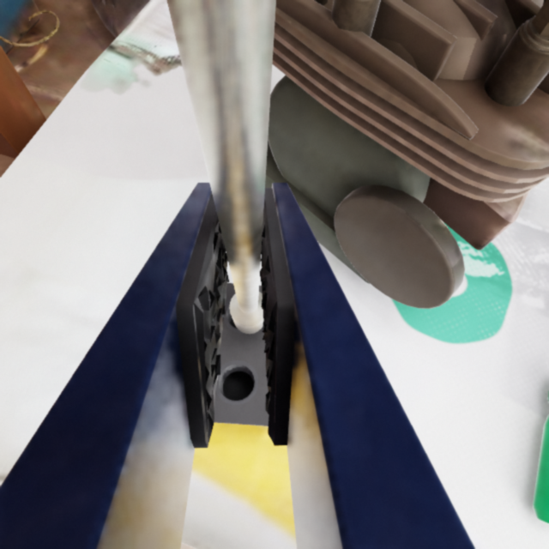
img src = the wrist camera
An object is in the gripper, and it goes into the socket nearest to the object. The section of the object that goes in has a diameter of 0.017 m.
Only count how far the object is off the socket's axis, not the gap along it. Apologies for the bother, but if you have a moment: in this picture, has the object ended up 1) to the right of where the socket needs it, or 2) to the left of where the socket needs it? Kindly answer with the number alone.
1
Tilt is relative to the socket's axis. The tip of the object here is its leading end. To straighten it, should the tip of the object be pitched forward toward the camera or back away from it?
The tip should be pitched forward toward the camera.
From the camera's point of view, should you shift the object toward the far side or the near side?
The far side
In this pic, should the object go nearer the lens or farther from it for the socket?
Farther
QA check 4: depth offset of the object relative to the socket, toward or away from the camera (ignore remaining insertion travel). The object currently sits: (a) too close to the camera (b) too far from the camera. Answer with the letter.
a
